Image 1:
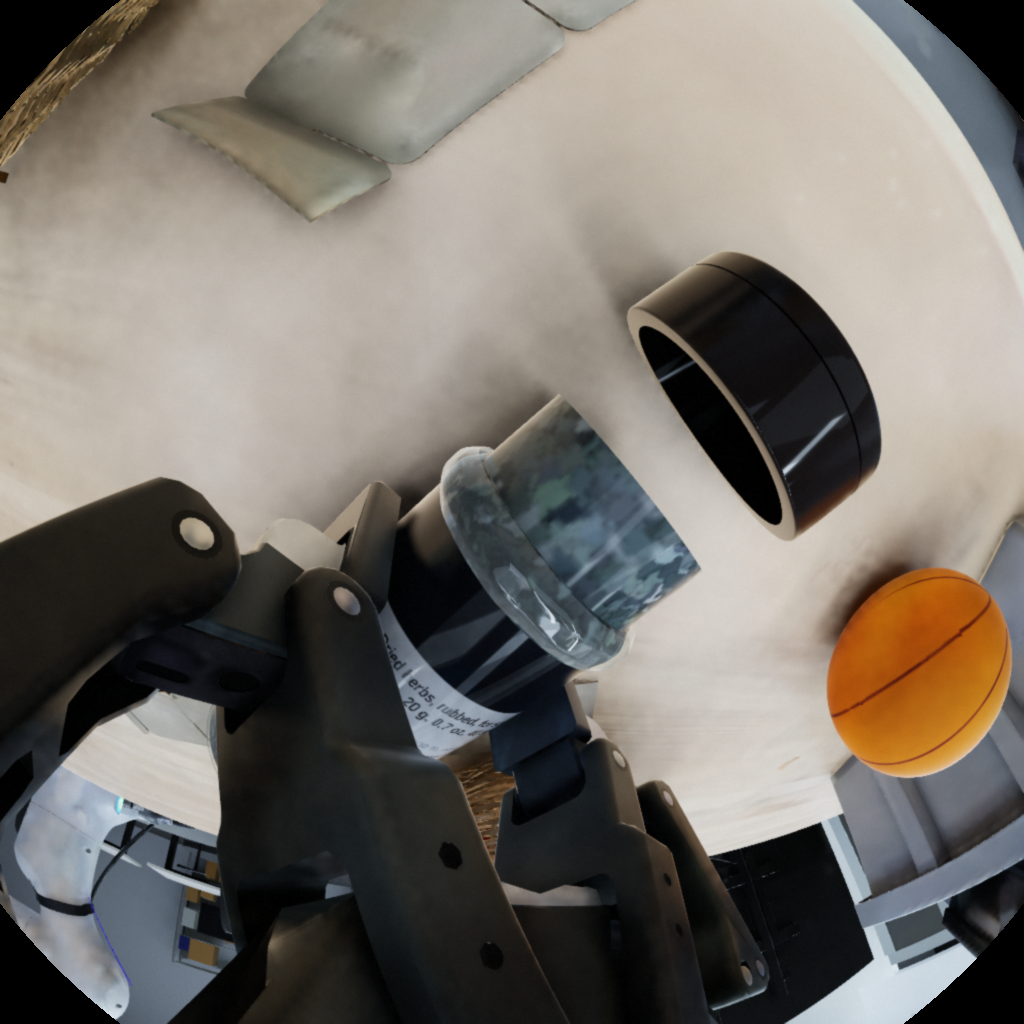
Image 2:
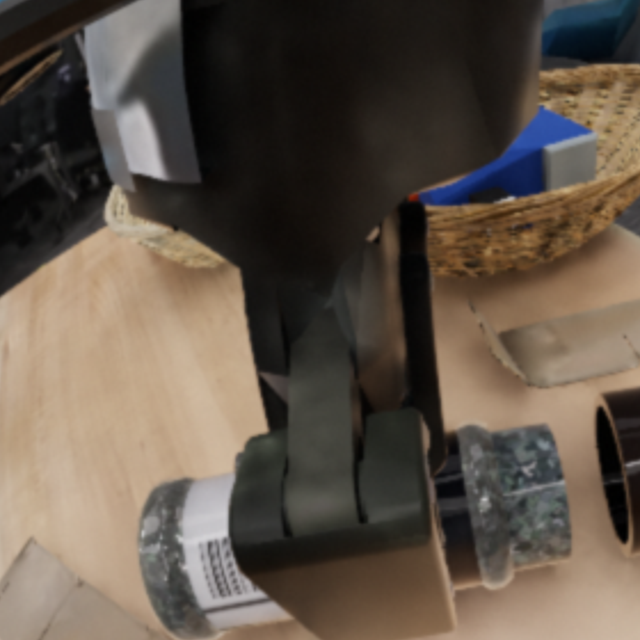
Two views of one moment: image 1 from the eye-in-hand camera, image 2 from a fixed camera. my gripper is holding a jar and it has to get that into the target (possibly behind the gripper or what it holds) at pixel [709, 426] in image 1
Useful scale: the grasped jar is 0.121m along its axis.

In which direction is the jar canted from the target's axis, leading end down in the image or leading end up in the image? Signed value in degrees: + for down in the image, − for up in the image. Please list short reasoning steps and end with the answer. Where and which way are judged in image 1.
Leading end at (631, 481)
50 mm back along its center line: (438, 634)
If it were straight, that would be at (431, 616)
The difference has a component of 18.3 px down in the image
At about 4.69 px/mm, that's 18.3 / 4.69 = 3.9 mm
Its back end leans asin(3.9 / 50) = 4° that way, so its leading end points up in the image
Final answer: -4

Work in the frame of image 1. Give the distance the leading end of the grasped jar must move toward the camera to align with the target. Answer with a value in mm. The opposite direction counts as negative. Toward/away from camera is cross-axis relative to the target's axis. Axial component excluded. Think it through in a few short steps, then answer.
Image 1: leading end at (631, 481), target at (709, 426)
Image 2: leading end at (554, 492), target at (611, 475)
Let g be the gap along the axis, d the offset away from image 1's camera, and s the offset downward in image 1
s ≈ 0.1 mm
In image 1 it looks 17.5 mm out along the axis: 0.98 g + 0.2 d = 17.5
In image 2 it looks 1.8 mm across the axis (down is positive): 0.96 d + 0.28 s = 1.8
Solving: g = 17.5 mm, d = 1.8 mm
Final answer: 1.8

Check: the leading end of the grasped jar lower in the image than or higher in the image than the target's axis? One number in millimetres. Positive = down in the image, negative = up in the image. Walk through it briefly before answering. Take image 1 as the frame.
Leading end at (631, 481), target at (709, 426)
Gap along the axis ≈ 17.5 mm
Pushed straight in, it lands at (707, 427)
Its miss has a component of 0.4 px down in the image
Scale that way ≈ 5.56 px/mm
Offset = 0.4 / 5.56 = 0.1 mm
Final answer: 0.1

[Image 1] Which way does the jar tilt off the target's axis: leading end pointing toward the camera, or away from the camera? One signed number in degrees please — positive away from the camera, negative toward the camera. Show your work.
Leading end at (631, 481)
50 mm back along its center line: (438, 634)
If it were straight, that would be at (431, 616)
The difference has a component of 5.6 px toward the camera
At about 2.48 px/mm, that's 5.6 / 2.48 = 2.3 mm
Its back end leans asin(2.3 / 50) = 3° that way, so its leading end points away from the camera
Final answer: 3
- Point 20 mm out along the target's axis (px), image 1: (619, 489)
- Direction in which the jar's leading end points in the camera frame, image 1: [0.75, -0.63, -0.22]
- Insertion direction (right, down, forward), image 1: [0.78, -0.56, -0.27]
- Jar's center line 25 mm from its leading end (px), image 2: (471, 506)
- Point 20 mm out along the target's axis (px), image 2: (545, 487)
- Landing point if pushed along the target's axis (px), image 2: (612, 481)

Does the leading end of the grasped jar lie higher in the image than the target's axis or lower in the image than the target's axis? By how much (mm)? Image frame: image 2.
1.8 mm lower

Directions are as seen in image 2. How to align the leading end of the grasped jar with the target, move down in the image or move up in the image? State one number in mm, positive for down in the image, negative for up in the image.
-1.8

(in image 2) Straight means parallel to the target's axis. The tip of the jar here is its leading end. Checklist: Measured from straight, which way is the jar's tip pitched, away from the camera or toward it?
The tip is pitched 5° away from the camera.

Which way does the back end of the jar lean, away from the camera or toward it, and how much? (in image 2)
Toward the camera, 5 degrees.

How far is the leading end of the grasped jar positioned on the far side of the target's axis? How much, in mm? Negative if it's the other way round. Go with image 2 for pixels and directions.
0.4
